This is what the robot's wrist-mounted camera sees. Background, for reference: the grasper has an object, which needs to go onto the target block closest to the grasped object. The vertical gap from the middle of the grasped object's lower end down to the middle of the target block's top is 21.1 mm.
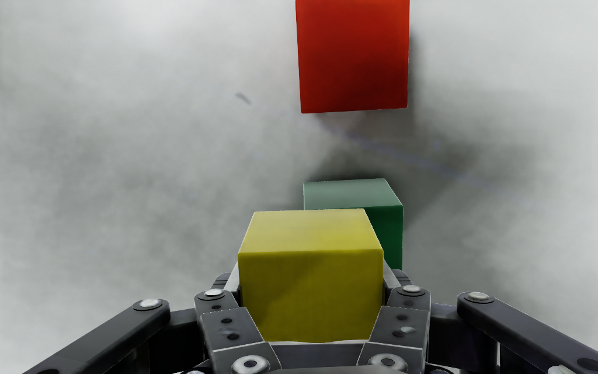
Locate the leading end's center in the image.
[310, 260]
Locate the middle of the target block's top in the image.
[354, 253]
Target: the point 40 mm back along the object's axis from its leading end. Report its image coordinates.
[311, 304]
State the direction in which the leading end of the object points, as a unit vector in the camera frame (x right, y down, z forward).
[0.01, -0.24, 0.97]
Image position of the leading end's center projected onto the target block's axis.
[360, 273]
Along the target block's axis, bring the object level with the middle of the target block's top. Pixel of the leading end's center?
[309, 241]
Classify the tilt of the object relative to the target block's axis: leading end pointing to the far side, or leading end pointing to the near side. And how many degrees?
Far side, 3.8°
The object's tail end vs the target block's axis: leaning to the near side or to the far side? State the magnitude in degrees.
Near side, 3.8°
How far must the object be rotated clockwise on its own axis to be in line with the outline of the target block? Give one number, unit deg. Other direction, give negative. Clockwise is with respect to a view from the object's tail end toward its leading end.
-1.1
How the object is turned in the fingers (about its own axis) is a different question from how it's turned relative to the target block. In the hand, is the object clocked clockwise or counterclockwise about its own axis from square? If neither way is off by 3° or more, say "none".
none
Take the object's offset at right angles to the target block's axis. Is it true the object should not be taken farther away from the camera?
No
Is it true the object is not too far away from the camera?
Yes
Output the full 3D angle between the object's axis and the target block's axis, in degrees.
3.8°
